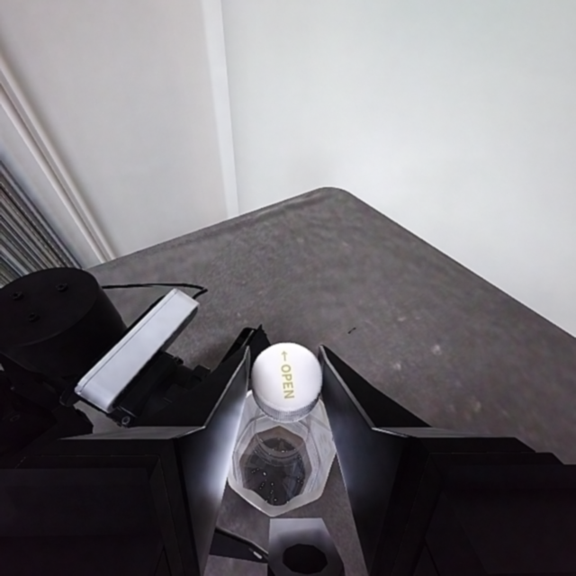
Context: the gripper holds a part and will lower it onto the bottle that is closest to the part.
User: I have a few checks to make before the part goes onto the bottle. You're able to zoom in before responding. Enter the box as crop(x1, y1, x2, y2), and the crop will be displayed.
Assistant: crop(170, 310, 350, 490)
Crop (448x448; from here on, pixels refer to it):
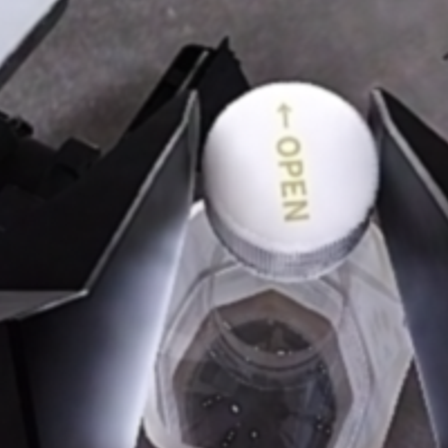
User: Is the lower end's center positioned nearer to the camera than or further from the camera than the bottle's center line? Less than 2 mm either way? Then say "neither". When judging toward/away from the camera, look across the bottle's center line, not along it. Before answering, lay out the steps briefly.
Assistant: Lower end at (288, 193), bottle at (281, 271)
Gap along the axis ≈ 2.5 mm
Pushed straight on, it lands at (287, 198)
Its miss has a component of 72.8 px further from the camera
Scale that way ≈ 5.83 px/mm
Offset = 72.8 / 5.83 = 12.5 mm
So: further
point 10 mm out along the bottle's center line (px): (283, 254)
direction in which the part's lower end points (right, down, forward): [-0.04, 0.66, 0.75]
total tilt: 1°
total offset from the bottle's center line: 12.5 mm
